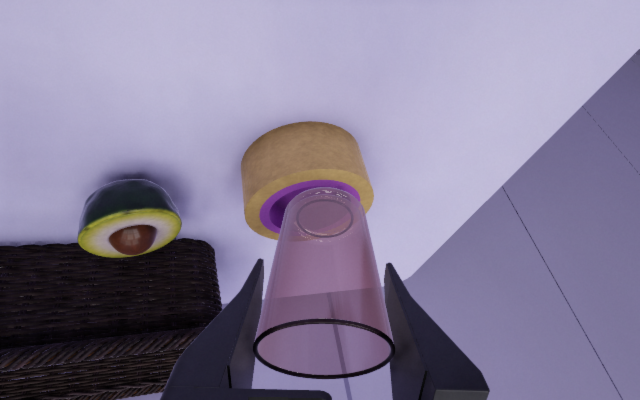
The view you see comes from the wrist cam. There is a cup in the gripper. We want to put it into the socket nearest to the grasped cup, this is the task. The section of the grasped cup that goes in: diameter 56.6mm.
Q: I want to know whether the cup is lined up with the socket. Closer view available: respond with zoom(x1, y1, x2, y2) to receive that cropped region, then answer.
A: zoom(180, 90, 490, 400)
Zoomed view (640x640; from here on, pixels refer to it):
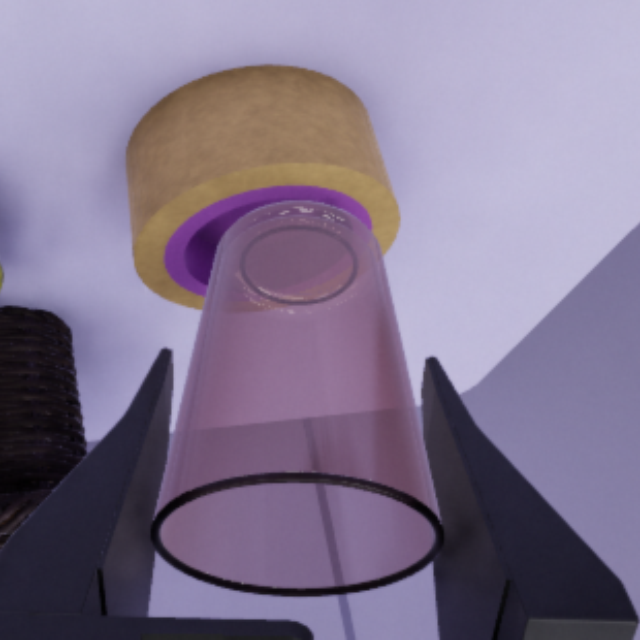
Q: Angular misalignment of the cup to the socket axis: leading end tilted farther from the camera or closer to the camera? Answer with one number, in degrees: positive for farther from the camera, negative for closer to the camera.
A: 13
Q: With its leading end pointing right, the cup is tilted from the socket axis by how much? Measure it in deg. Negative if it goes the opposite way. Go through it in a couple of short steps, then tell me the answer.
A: Leading end at [299, 253]
50 mm back along its center line: [297, 385]
If it were straight, that would be at [331, 398]
The difference has a component of 30.2 px left
At about 3.51 px/mm, that's 30.2 / 3.51 = 8.6 mm
Its rear end leans asin(8.6 / 50) = 10° that way, so its leading end points right
Final answer: 10
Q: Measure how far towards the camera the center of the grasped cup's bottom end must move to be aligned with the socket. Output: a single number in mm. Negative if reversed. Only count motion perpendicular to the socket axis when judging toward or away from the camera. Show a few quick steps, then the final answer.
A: Leading end at [299, 253], socket at [269, 249]
Gap along the axis ≈ 7.3 mm
Pushed straight in, it lands at [295, 235]
Its miss has a component of 8.8 px closer to the camera
Scale that way ≈ 1.57 px/mm
Offset = 8.8 / 1.57 = 5.6 mm
Final answer: -5.6
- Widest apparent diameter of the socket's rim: 172 px
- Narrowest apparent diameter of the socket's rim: 89 px
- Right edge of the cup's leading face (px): [376, 247]
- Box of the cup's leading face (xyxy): [221, 197, 376, 302]
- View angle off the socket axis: 59 degrees
